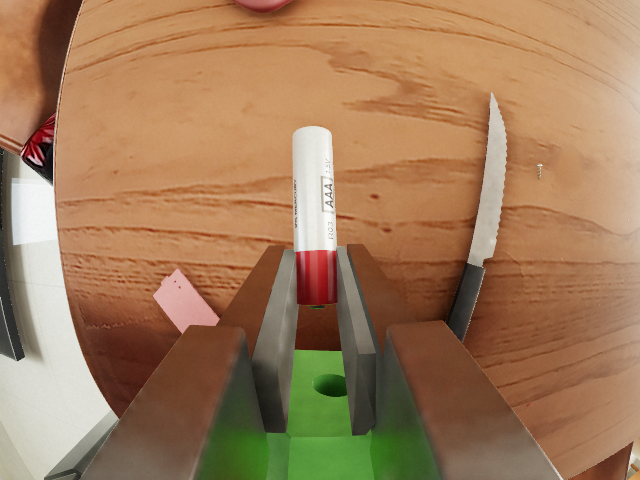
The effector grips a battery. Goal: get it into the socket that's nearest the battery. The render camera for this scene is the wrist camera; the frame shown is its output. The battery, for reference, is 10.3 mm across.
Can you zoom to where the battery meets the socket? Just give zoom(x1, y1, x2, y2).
zoom(50, 90, 440, 480)
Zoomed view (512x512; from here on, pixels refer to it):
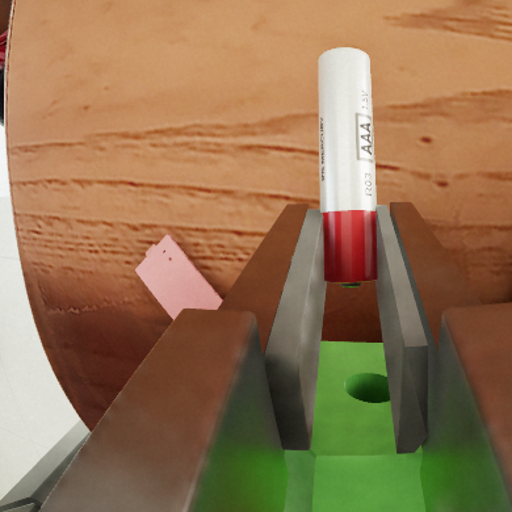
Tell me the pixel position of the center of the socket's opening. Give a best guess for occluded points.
(371, 387)
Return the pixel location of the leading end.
(350, 286)
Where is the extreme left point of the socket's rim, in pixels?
(343, 384)
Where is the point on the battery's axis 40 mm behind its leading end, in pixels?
(344, 77)
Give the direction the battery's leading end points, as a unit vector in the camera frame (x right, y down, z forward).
[0.03, 0.99, -0.13]
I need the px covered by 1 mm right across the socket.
4.3
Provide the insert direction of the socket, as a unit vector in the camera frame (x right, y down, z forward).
[-0.10, 0.99, 0.10]
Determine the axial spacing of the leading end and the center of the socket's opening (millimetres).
28.8 mm
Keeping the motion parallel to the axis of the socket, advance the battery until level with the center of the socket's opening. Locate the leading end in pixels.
(338, 413)
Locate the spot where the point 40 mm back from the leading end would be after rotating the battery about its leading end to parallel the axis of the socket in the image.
(372, 62)
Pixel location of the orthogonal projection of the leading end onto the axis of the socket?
(386, 272)
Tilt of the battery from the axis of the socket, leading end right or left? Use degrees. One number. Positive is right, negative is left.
8
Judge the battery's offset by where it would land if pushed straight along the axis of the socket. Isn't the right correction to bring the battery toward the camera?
No
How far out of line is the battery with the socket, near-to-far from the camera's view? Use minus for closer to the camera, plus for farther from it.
-12.1 mm
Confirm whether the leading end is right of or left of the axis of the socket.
Left
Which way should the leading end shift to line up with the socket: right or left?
Right
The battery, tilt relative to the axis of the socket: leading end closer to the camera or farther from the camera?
Closer
